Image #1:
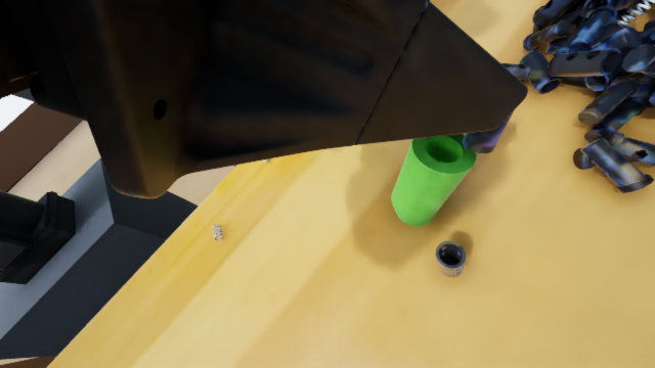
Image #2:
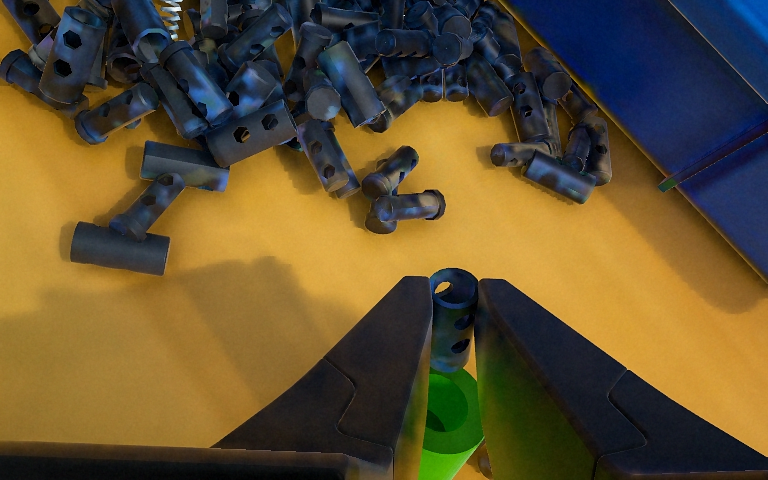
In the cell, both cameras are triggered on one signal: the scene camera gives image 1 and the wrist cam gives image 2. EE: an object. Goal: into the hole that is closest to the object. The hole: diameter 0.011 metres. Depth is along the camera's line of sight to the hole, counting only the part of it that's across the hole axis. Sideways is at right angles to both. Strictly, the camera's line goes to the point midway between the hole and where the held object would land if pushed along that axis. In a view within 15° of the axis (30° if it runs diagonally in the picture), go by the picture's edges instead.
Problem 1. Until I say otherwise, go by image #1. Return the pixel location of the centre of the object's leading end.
[477, 146]
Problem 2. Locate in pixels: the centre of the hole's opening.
[443, 148]
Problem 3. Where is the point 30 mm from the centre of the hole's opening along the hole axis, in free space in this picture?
[498, 51]
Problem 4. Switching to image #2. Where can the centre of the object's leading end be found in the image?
[445, 353]
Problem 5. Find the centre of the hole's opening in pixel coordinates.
[437, 402]
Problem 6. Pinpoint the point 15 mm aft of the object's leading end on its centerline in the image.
[452, 299]
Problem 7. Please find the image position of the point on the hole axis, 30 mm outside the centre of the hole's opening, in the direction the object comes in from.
[508, 292]
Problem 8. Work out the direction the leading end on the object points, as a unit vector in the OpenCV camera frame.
[-0.01, 0.70, 0.72]
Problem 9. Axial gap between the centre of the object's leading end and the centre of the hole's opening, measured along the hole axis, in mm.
2.5 mm
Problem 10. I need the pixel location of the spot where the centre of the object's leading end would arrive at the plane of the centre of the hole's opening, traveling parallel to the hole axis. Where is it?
[441, 361]
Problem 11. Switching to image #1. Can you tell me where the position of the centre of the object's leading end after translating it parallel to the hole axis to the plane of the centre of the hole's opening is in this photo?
[473, 151]
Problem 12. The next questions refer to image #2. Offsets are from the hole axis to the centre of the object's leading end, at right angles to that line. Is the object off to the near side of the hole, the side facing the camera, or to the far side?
far
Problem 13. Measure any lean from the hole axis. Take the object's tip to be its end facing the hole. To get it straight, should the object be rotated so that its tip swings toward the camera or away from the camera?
Toward the camera
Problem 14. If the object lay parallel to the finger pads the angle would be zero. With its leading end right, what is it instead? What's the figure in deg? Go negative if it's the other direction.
0
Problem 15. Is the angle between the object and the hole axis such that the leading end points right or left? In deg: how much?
right, 13 degrees
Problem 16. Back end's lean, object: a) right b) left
b
